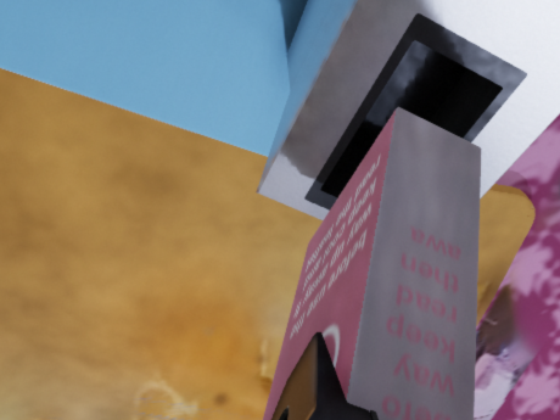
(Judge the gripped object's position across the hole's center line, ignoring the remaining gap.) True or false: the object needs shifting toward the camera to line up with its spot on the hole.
True
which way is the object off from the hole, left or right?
left
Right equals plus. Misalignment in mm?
-2 mm
